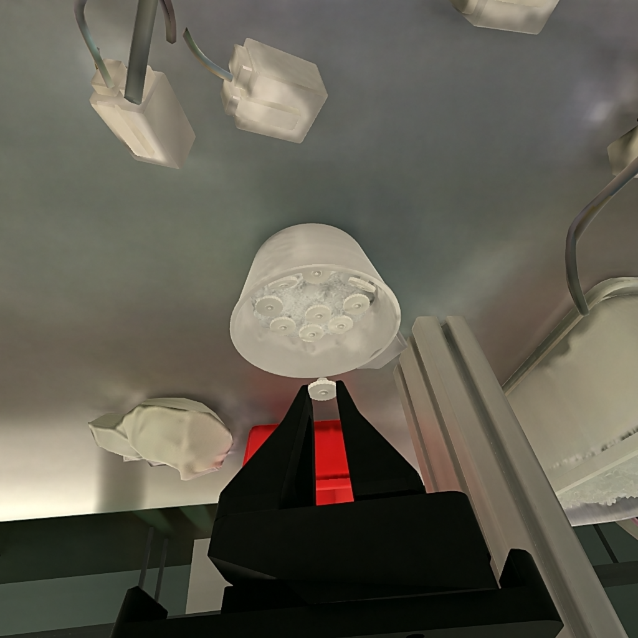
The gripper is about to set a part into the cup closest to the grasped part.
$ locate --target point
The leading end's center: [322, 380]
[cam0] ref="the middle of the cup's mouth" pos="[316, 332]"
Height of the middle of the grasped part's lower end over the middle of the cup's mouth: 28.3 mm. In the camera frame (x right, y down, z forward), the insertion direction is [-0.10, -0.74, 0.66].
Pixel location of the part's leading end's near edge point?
[321, 377]
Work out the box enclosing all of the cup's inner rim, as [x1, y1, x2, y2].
[235, 271, 395, 376]
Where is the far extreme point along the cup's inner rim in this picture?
[321, 375]
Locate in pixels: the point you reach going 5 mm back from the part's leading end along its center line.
[322, 388]
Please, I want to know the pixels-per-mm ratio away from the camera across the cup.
1.2
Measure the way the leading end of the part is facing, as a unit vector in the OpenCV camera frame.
[-0.06, -0.73, 0.68]
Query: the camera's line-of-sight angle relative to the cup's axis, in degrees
51 deg
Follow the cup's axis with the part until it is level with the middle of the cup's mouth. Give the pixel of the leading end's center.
[317, 336]
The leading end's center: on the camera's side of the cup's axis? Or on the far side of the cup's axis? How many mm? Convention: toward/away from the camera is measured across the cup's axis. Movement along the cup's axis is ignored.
Far side, 4 mm
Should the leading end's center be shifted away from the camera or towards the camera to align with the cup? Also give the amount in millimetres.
Towards, 4 mm
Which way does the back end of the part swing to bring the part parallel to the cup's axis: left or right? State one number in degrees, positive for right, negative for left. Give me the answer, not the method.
2
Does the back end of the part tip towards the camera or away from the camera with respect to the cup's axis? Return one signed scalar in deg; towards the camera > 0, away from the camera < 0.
1
